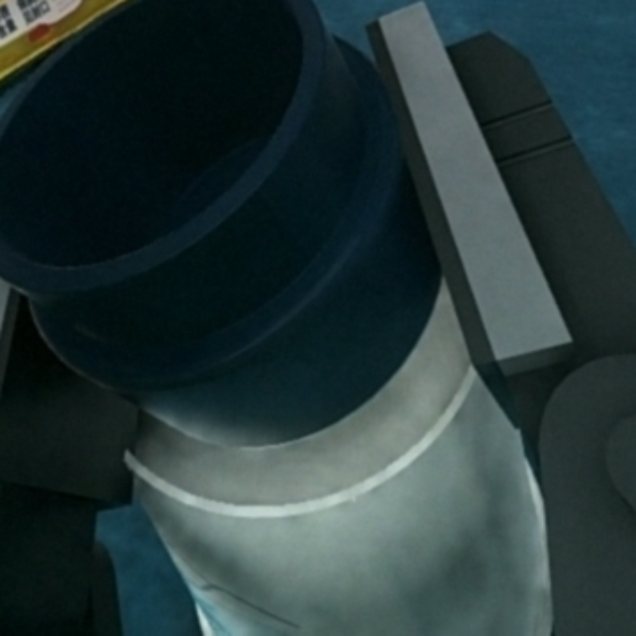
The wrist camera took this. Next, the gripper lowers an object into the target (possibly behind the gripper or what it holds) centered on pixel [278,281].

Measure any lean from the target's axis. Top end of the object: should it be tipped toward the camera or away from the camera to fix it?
away
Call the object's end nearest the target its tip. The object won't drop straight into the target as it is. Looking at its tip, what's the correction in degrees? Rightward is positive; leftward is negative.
-13.4°
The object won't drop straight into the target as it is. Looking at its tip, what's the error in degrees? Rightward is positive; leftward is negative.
+13.4°
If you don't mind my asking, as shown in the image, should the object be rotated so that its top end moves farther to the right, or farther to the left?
Its top end should move 13.4° farther to the right.
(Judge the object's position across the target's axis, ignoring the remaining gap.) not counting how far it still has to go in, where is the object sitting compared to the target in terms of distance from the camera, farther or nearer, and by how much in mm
nearer, 3.0 mm
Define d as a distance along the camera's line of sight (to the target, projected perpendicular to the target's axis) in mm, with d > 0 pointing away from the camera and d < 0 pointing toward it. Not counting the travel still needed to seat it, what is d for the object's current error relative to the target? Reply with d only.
-3.0
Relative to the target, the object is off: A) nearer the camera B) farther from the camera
A
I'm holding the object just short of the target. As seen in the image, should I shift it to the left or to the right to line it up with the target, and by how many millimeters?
To the left, 0.9 mm
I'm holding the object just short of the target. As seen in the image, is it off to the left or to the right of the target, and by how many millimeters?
To the right, 0.9 mm
